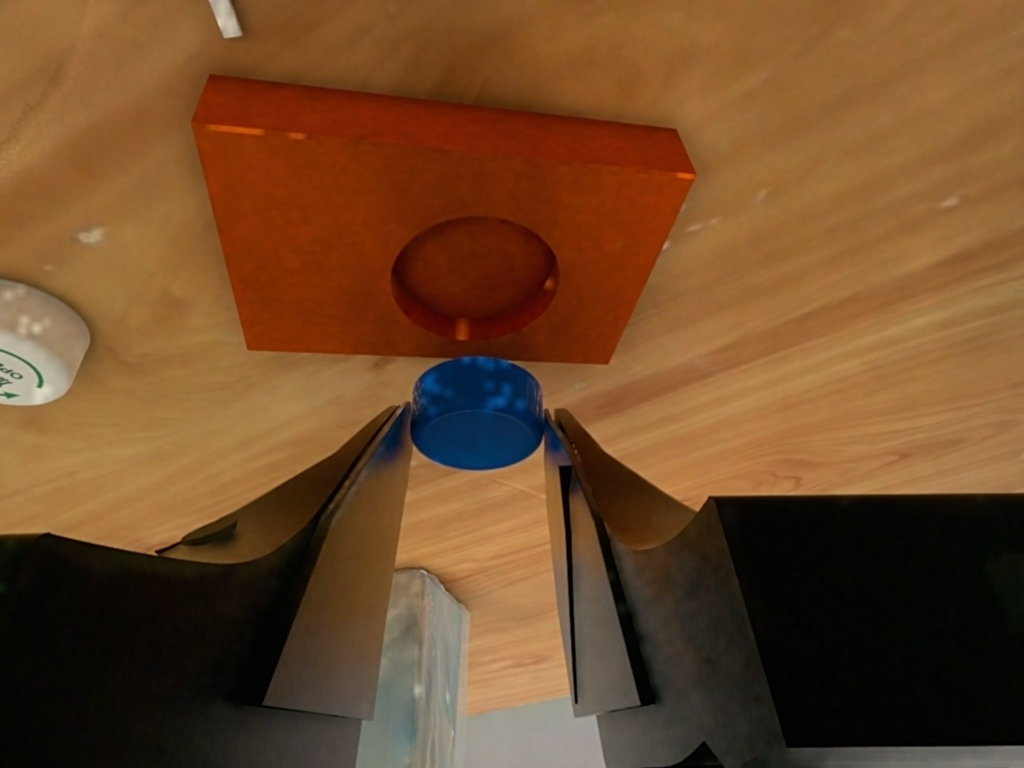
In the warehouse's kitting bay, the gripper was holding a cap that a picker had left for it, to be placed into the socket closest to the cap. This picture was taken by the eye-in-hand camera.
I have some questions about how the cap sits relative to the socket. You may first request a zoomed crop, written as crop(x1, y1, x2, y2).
crop(270, 90, 660, 480)
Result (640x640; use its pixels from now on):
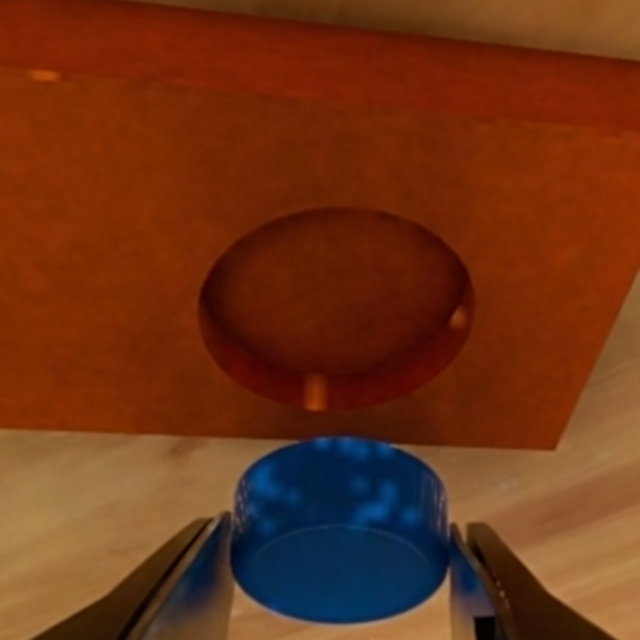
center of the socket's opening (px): [338, 319]
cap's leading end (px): [341, 504]
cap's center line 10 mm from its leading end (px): [340, 564]
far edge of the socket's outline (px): [344, 410]
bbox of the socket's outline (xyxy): [197, 207, 475, 410]
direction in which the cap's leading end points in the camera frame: [-0.02, -0.80, 0.60]
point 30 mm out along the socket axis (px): [352, 505]
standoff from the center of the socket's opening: 12.5 mm
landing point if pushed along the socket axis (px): [336, 436]
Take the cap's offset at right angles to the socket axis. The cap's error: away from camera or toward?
Away from the camera.
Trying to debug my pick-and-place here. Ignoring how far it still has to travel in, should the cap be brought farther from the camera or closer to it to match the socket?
Closer
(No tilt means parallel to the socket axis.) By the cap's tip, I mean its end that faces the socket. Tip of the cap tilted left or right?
Right
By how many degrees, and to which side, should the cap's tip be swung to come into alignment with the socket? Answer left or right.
4 degrees, left
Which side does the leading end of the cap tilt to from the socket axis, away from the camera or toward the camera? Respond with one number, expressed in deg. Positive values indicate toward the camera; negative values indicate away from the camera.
0
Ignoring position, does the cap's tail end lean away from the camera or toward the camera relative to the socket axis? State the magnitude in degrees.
0°
